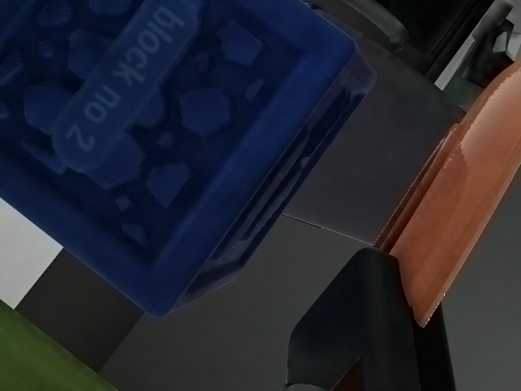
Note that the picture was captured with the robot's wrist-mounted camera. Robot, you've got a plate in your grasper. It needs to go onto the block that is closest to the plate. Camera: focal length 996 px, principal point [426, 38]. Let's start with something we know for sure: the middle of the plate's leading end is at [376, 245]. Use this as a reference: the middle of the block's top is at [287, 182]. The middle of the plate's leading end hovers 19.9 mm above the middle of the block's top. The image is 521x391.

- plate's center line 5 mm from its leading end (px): [400, 261]
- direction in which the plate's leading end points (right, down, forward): [-0.84, -0.54, 0.04]
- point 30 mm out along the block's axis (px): [420, 280]
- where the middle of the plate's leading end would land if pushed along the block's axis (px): [286, 179]
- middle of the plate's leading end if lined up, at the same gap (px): [375, 247]
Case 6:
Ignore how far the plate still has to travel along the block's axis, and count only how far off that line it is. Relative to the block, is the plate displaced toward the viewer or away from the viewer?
Toward the viewer
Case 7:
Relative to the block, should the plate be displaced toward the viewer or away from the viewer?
Away from the viewer
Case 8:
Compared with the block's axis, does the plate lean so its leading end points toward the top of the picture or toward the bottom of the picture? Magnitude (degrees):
3° down
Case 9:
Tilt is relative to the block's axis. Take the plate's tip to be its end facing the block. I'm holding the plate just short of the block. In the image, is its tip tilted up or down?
Down
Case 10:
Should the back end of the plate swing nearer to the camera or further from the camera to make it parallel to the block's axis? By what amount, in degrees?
2° nearer
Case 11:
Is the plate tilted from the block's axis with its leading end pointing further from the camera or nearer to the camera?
nearer
